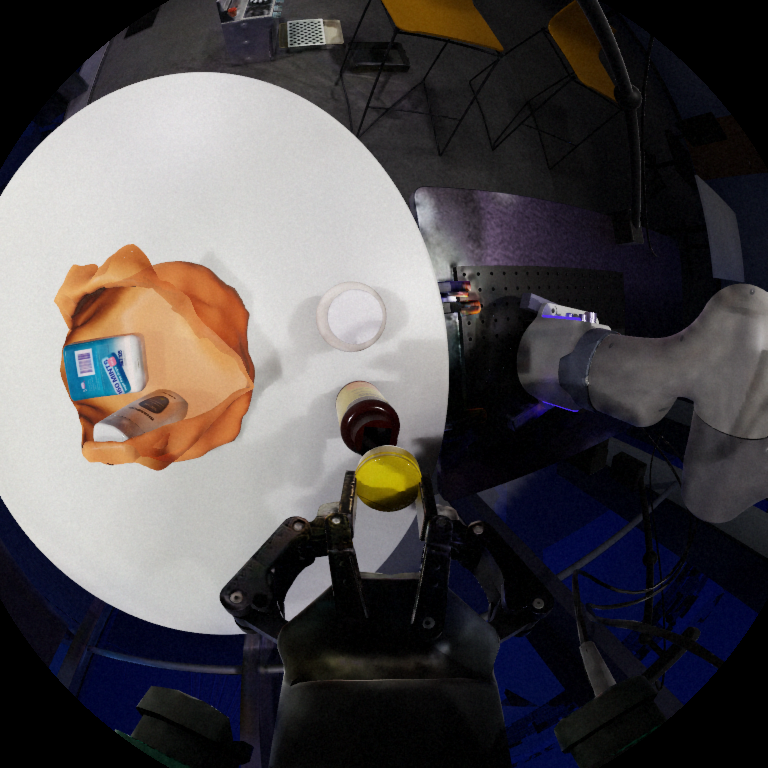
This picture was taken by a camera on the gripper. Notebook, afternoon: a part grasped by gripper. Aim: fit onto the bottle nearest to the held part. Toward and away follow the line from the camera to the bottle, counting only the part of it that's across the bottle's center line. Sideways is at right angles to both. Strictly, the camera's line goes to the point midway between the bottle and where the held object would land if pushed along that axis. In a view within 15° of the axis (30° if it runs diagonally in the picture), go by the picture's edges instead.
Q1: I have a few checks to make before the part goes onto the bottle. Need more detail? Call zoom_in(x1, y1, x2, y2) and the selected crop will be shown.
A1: zoom_in(330, 400, 450, 520)
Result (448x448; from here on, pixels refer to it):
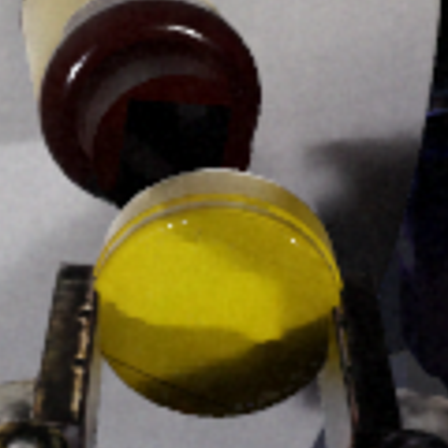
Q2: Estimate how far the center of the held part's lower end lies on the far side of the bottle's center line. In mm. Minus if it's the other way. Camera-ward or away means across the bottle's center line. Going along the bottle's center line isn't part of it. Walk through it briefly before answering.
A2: Leading end at [217, 275], bottle at [172, 151]
Gap along the axis ≈ 41.3 mm
Pushed straight on, it lands at [172, 176]
Its miss has a component of 22.4 px further from the camera
Scale that way ≈ 4.46 px/mm
Offset = 22.4 / 4.46 = 5.0 mm
So: 5.0
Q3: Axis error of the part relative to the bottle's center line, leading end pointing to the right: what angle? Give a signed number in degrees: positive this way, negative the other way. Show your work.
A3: Leading end at [217, 275]
10 mm back along its center line: [216, 306]
If it were straight, that would be at [231, 305]
The difference has a component of 14.0 px to the left
At about 6.21 px/mm, that's 14.0 / 6.21 = 2.3 mm
Its tail end leans asin(2.3 / 10) = 13° that way, so its leading end points to the right
So: 13
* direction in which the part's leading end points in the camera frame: [0.03, -0.23, 0.97]
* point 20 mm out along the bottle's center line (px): [193, 193]
